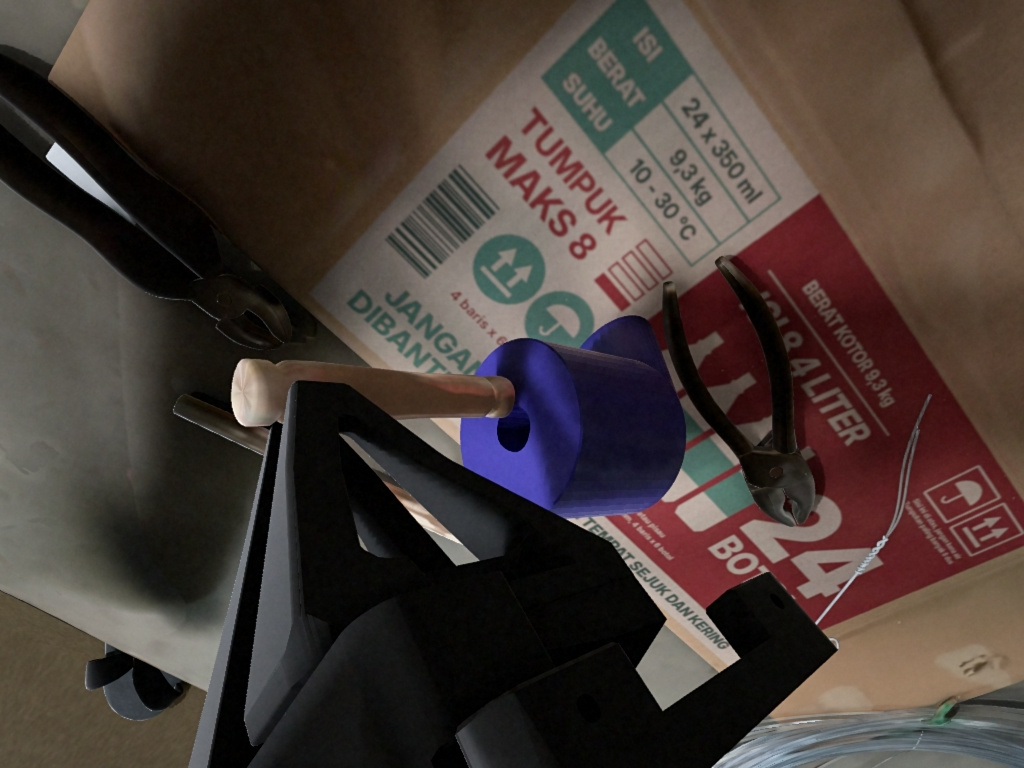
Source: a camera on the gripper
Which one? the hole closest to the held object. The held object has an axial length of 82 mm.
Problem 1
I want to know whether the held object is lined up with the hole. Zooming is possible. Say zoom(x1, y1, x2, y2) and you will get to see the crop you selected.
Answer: zoom(340, 260, 590, 510)
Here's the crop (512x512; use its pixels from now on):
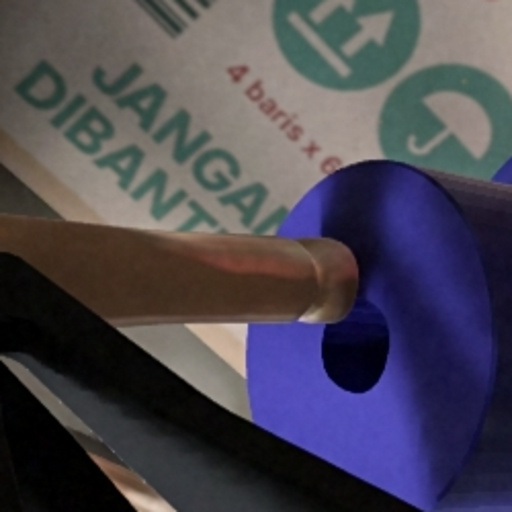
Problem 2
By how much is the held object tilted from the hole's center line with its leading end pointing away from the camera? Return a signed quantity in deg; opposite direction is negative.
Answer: +4
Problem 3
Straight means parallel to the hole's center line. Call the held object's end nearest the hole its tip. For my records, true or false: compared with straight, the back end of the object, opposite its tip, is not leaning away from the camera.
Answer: True
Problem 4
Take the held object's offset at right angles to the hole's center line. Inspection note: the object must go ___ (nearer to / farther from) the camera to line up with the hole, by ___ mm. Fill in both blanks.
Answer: Nearer to, 5.3 mm
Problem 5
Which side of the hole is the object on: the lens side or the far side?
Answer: the far side
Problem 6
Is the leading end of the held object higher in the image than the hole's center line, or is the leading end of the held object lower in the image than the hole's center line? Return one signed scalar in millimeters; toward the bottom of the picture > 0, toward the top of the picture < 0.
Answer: -9.9
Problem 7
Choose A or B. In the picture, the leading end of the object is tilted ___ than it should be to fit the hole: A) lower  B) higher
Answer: B
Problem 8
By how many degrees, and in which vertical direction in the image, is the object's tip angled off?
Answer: 4° up
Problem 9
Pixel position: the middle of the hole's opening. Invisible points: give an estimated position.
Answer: (354, 344)
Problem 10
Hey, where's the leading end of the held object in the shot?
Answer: (328, 280)
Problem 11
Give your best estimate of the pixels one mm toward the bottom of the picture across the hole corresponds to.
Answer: 6.3
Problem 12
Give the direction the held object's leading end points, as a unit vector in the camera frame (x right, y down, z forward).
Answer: [0.71, 0.03, 0.70]
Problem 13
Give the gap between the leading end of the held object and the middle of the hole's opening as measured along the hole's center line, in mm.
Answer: 2.2
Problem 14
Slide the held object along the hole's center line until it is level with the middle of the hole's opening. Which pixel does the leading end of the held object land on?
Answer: (338, 281)
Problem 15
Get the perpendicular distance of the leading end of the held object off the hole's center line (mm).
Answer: 11.3
